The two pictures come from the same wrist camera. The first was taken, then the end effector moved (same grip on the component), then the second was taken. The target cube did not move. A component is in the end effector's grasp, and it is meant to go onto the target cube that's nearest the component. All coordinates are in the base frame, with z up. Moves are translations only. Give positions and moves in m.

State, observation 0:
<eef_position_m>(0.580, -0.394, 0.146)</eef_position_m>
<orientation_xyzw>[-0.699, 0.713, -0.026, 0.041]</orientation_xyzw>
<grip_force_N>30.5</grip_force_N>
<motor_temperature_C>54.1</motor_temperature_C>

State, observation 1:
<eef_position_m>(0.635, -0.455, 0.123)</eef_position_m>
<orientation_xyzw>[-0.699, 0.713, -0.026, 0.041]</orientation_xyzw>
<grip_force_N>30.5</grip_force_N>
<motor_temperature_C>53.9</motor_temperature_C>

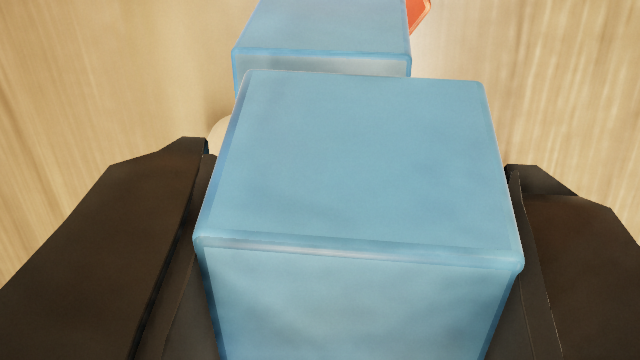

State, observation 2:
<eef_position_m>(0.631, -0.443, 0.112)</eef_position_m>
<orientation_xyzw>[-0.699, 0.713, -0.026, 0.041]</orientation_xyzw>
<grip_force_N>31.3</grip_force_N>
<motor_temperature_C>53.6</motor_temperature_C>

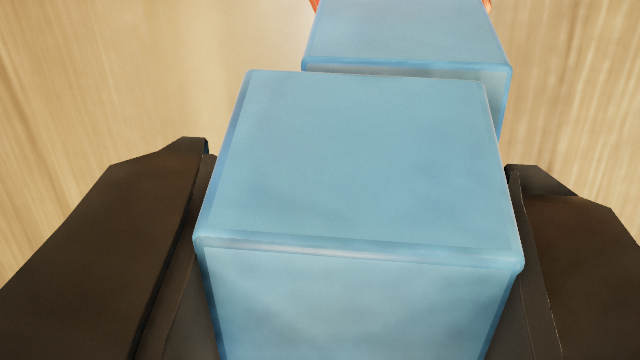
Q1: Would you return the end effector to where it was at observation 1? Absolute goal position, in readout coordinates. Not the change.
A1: (0.635, -0.455, 0.123)
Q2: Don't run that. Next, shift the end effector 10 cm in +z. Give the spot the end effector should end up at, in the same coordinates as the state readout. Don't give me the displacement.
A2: (0.631, -0.443, 0.212)
